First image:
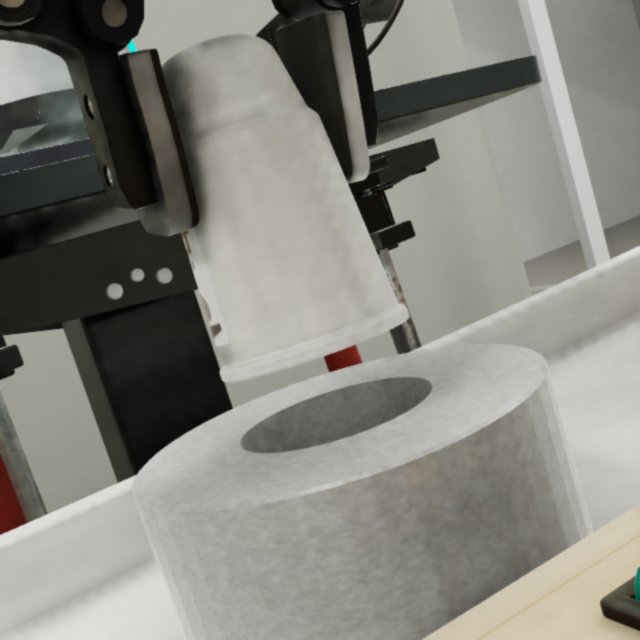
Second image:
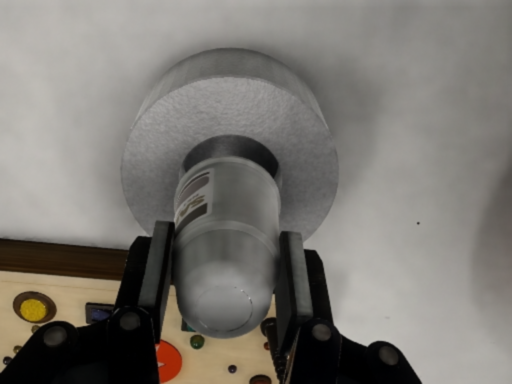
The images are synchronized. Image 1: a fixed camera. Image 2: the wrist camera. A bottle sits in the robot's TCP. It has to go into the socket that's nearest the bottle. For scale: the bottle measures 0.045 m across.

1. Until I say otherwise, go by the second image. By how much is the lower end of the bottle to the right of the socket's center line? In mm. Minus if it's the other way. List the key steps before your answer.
Leading end at (227, 204), socket at (230, 182)
Gap along the axis ≈ 16.0 mm
Pushed straight in, it lands at (228, 186)
Its miss has a component of 2.4 px to the left
Scale that way ≈ 2.21 px/mm
Offset = 2.4 / 2.21 = 1.1 mm
=> -1.1
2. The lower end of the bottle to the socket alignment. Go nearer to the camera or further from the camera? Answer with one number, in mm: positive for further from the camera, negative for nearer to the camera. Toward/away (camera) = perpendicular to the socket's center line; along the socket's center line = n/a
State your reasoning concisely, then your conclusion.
The second image: leading end at (227, 204), socket at (230, 182)
The first image: leading end at (316, 349), socket at (335, 412)
Let g be the gap along the axis, d the offset away from the second image's camera, and s the offset to the right in the second image
s ≈ -1.1 mm
In the second image it looks 9.5 mm out along the axis: 0.48 g + 0.88 d = 9.5
In the first image it looks 15.0 mm out along the axis: 0.97 g - 0.21 d + 0.12 s = 15.0
Solving: g = 16.0 mm, d = 2.0 mm
=> -2.0
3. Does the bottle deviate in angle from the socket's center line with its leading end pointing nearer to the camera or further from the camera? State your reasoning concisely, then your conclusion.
If it were straight, the bottle would be seen about 31° from end-on
It's seen about 27° from end-on
Its tail end leans 31 - 27 = 4° nearer to the camera, so its leading end points further from the camera
=> Further
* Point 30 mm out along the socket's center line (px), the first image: (297, 290)
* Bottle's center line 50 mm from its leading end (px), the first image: (243, 140)
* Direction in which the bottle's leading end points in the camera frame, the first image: [0.33, 0.94, 0.05]
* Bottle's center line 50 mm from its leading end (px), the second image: (227, 271)
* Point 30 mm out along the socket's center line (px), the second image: (229, 218)
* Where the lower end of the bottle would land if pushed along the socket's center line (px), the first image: (336, 414)
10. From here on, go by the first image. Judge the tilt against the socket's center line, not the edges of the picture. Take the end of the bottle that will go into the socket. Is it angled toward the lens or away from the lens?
Toward the lens
